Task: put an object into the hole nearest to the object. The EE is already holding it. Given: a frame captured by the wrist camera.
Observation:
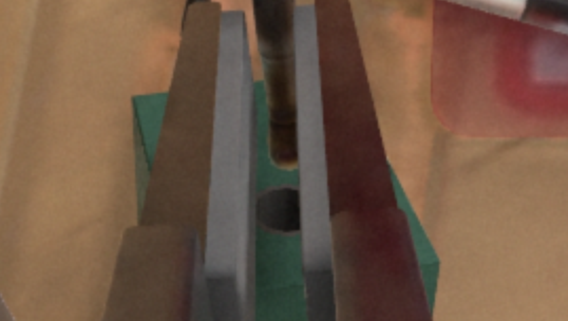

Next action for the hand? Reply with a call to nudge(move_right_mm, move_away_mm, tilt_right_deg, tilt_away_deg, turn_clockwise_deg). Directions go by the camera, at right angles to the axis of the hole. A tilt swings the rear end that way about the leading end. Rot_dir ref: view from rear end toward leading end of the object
nudge(-0.1, -1.6, 6, 2, 0)
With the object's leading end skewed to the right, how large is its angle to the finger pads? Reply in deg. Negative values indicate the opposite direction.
0
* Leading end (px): x=290, y=156
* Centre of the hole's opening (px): x=287, y=209
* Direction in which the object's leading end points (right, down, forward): [0.08, 0.83, 0.55]
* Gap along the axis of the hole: 9 mm
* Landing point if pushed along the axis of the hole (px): x=288, y=202
